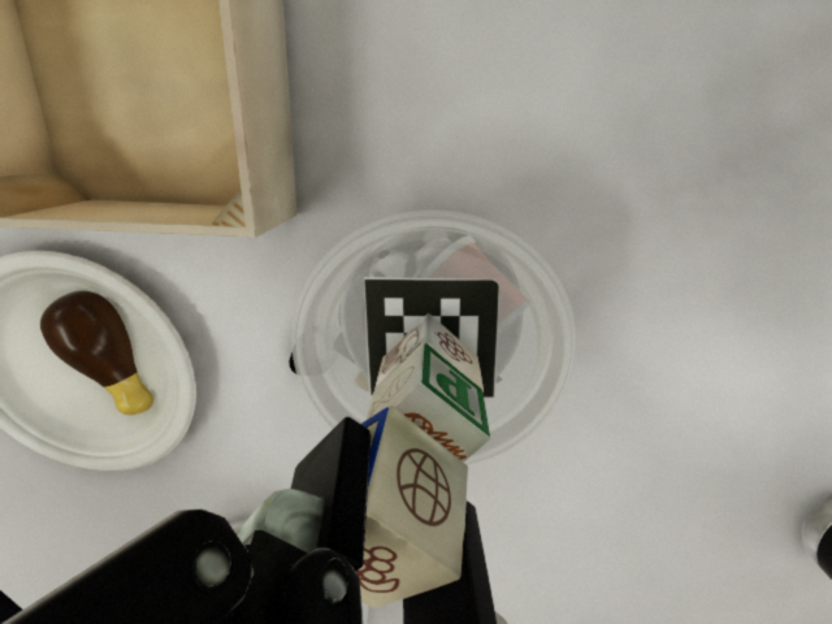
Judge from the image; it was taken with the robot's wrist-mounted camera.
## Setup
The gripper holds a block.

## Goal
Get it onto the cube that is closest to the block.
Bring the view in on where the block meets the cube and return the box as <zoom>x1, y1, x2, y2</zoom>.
<zoom>160, 260, 490, 590</zoom>
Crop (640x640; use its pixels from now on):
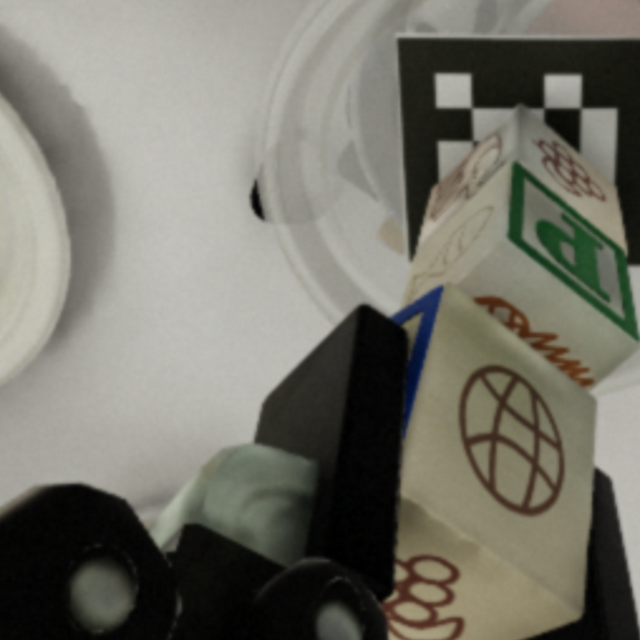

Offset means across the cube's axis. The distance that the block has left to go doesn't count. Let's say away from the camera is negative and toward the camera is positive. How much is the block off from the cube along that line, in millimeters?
+6.3 mm

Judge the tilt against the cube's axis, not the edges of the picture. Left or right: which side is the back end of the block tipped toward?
Left

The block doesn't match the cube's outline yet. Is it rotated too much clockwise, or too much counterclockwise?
It's rotated too much clockwise.

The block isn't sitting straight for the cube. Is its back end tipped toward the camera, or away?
Away

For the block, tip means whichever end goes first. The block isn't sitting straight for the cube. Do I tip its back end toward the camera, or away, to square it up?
Toward

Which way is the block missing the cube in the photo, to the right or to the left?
It's missing it to the left.

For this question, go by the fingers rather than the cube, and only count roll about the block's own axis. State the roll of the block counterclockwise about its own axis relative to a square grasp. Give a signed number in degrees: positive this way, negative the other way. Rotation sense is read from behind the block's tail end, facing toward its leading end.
-3

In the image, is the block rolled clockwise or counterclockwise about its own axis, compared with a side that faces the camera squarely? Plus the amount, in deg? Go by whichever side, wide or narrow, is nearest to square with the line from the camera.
35 degrees clockwise

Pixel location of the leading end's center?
(452, 382)

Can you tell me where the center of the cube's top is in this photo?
(513, 350)

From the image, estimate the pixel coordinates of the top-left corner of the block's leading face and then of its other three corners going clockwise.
(308, 365), (447, 276), (601, 399), (456, 470)

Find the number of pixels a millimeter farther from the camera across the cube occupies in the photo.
5.2

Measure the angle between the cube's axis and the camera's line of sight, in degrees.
37

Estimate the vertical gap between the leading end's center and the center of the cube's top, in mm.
17.0
